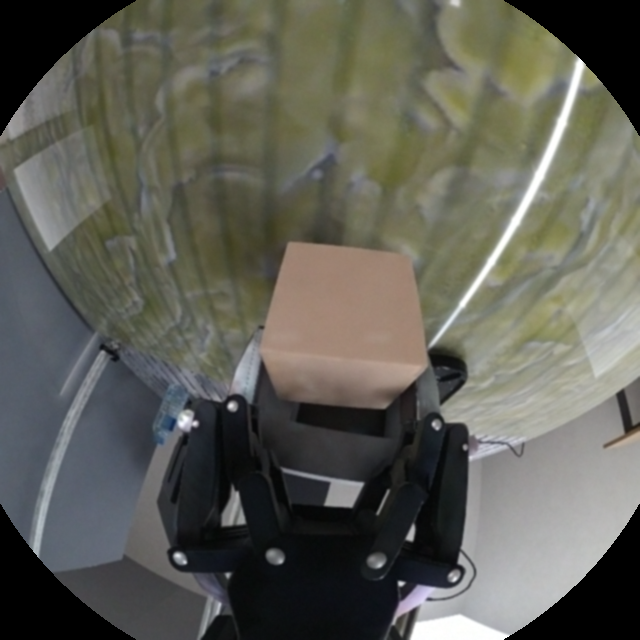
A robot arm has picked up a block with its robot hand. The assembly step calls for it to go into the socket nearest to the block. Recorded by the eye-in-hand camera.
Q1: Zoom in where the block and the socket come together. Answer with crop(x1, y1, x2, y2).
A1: crop(190, 220, 460, 490)
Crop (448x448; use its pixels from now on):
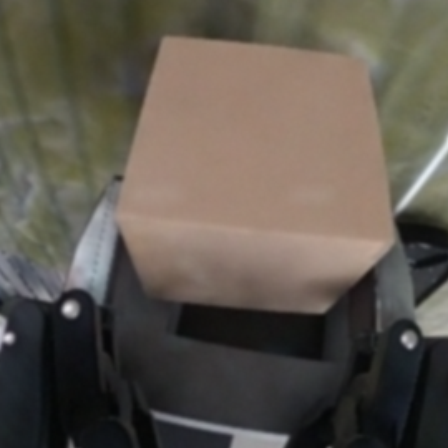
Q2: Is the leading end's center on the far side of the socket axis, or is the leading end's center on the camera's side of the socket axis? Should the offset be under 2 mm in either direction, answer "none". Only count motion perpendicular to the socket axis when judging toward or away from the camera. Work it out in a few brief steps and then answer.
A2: Leading end at (241, 229), socket at (270, 270)
Gap along the axis ≈ 4.4 mm
Pushed straight in, it lands at (240, 234)
Its miss has a component of 25.4 px away from the camera
Scale that way ≈ 2.41 px/mm
Offset = 25.4 / 2.41 = 10.5 mm
Answer: Far side
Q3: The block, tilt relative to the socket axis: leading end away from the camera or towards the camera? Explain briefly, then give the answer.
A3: Leading end at (241, 229)
50 mm back along its center line: (258, 147)
If it were straight, that would be at (260, 136)
The difference has a component of 11.0 px towards the camera
At about 2.77 px/mm, that's 11.0 / 2.77 = 4.0 mm
Its tail end leans asin(4.0 / 50) = 5° that way, so its leading end points away from the camera
Answer: Away
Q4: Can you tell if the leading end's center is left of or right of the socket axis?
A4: Left
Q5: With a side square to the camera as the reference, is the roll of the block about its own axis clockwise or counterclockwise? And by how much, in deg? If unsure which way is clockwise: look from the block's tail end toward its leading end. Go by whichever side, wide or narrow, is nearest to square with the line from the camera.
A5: Counterclockwise, 7 degrees
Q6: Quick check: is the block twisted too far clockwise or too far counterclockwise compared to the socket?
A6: counterclockwise
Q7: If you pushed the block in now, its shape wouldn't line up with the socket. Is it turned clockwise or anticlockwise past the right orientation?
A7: It's turned anticlockwise past it.
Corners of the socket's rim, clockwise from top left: (203, 186), (354, 214), (348, 364), (164, 333)
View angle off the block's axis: 26 degrees
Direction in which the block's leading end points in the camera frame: [-0.04, 0.56, 0.83]
